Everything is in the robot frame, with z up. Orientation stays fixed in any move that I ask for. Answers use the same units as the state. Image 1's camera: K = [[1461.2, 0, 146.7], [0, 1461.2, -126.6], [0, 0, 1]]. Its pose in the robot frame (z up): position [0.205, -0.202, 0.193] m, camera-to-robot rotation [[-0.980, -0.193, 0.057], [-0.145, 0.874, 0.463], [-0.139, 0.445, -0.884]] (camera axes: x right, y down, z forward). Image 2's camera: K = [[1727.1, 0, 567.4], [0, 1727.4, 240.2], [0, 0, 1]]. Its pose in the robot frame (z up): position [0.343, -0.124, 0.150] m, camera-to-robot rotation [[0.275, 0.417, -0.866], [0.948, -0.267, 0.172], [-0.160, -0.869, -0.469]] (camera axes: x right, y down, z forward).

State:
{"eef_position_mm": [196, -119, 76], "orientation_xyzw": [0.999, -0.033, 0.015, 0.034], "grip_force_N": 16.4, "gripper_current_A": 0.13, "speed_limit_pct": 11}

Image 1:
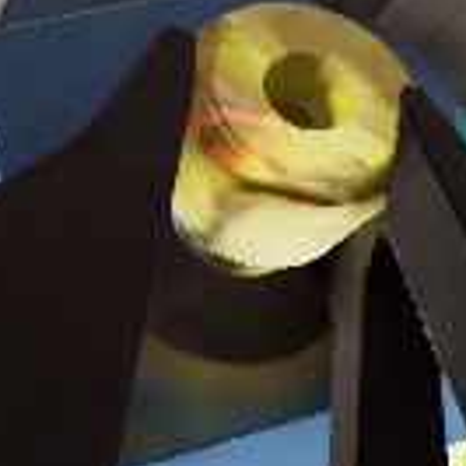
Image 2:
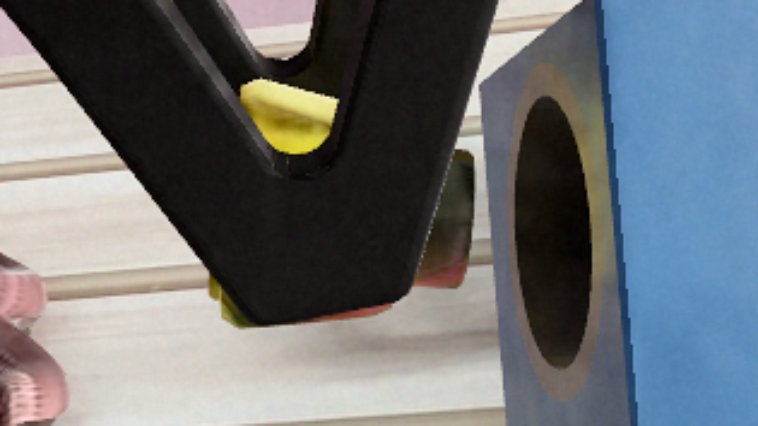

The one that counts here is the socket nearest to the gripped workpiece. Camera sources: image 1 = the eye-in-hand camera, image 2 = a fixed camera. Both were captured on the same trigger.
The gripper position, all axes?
[196, -119, 76]
